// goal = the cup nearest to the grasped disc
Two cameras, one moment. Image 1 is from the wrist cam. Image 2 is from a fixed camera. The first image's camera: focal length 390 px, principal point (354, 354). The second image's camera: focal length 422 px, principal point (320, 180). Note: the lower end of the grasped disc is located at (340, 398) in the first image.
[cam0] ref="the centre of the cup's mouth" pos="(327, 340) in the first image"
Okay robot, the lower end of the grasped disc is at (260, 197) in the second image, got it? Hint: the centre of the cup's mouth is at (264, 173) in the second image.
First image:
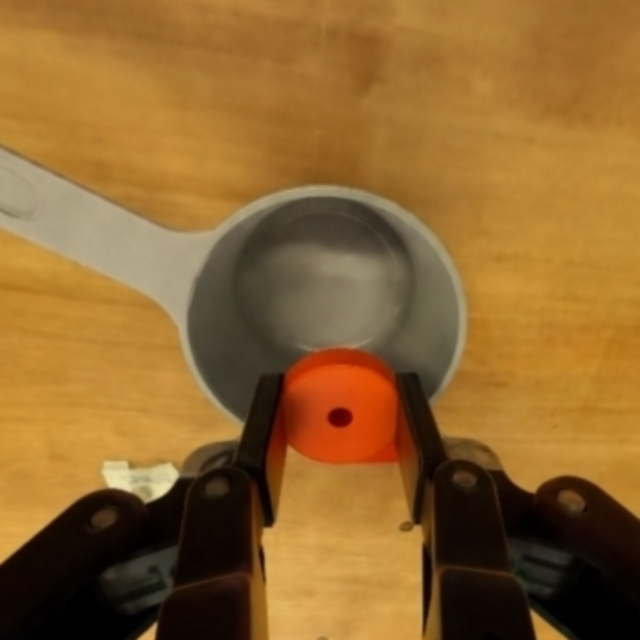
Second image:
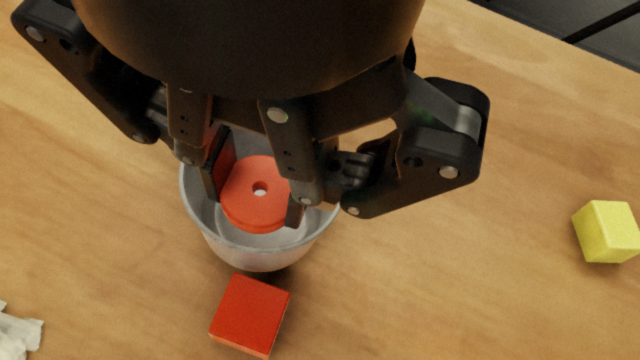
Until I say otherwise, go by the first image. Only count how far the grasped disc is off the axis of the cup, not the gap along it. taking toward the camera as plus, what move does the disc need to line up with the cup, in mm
+17.1 mm

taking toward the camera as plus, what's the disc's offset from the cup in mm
-17.1 mm

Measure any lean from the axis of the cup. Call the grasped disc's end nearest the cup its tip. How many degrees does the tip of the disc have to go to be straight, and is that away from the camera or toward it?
4°, away from the camera

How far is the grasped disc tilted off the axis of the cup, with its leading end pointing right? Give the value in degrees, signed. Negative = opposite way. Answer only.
1
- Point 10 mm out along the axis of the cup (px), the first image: (327, 355)
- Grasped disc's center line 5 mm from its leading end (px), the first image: (341, 408)
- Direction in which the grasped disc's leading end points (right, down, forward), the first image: [-0.04, -0.51, 0.86]
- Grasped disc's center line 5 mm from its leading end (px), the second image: (260, 193)
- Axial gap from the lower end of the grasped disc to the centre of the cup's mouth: 6.1 mm
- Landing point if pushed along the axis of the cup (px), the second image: (259, 203)
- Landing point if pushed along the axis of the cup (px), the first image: (340, 388)

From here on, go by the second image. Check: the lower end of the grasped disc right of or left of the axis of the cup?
Left
